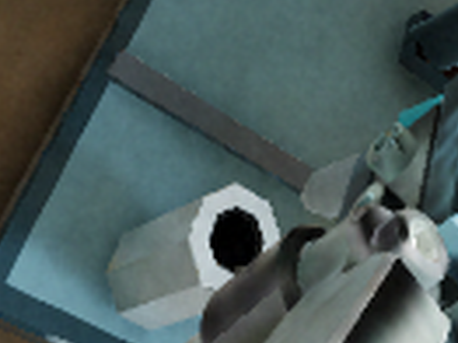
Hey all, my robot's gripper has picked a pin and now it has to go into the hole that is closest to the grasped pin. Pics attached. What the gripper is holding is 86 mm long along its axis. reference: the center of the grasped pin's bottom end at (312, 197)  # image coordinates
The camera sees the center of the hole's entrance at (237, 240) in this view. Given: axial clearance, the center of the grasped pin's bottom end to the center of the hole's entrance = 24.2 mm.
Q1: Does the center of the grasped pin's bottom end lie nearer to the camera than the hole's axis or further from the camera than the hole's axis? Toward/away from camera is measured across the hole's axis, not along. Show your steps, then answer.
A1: Leading end at (312, 197), hole at (237, 240)
Gap along the axis ≈ 24.2 mm
Pushed straight in, it lands at (245, 224)
Its miss has a component of 12.0 px further from the camera
Scale that way ≈ 3.98 px/mm
Offset = 12.0 / 3.98 = 3.0 mm
Final answer: further

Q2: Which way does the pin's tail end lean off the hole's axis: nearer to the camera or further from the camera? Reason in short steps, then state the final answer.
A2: Leading end at (312, 197)
10 mm back along its center line: (338, 188)
If it were straight, that would be at (343, 184)
The difference has a component of 5.9 px nearer to the camera
At about 3.92 px/mm, that's 5.9 / 3.92 = 1.5 mm
Its tail end leans asin(1.5 / 10) = 9° that way, so its leading end points further from the camera
Final answer: nearer

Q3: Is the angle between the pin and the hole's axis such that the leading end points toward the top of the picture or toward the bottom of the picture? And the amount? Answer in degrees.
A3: up, 2°
